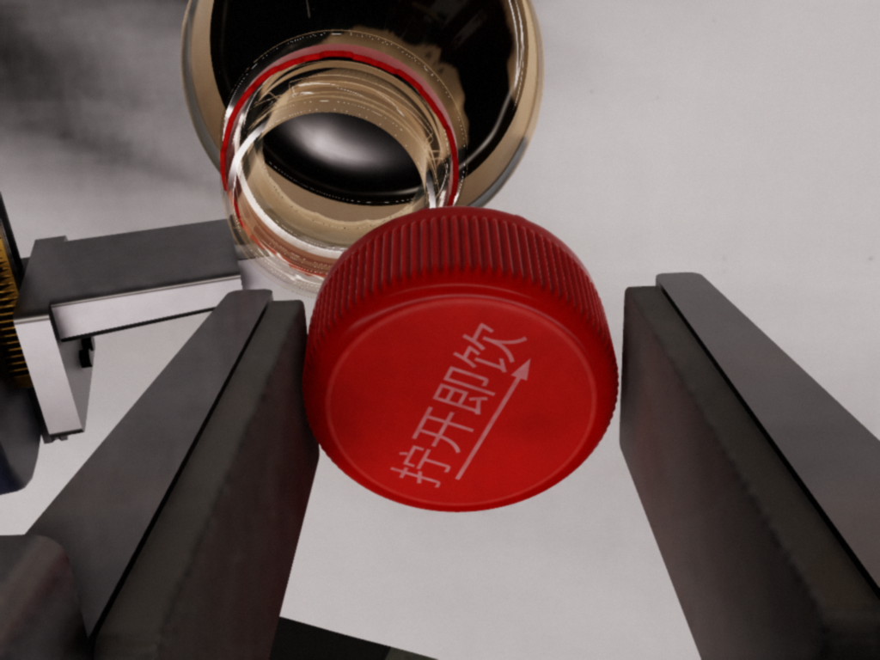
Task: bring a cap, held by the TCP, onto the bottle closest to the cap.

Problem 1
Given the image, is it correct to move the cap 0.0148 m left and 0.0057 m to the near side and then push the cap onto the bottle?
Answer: No. Swing the cap's tail end 6 degrees to the near side, pivoting on its leading end. Then make that move, and push it straight on.
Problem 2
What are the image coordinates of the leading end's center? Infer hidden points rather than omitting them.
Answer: [457, 332]
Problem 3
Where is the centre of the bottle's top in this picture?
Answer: [331, 206]
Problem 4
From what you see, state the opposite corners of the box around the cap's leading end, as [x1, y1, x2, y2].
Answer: [313, 203, 601, 439]
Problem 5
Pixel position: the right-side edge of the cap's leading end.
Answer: [598, 343]
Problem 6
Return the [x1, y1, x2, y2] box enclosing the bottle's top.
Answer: [222, 98, 440, 302]
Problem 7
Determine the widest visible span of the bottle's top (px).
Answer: 221
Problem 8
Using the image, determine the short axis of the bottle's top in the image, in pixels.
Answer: 201
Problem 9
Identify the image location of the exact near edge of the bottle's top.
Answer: [337, 97]
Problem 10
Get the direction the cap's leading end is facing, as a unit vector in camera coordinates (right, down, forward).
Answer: [-0.01, -0.58, 0.81]
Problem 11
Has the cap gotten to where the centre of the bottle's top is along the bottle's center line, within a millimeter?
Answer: no
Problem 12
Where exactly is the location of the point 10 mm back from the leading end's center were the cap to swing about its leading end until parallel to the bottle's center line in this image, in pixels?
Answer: [459, 384]
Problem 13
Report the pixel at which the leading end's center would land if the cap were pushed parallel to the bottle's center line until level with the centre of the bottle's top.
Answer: [453, 263]
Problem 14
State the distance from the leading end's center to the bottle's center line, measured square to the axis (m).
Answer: 0.0159
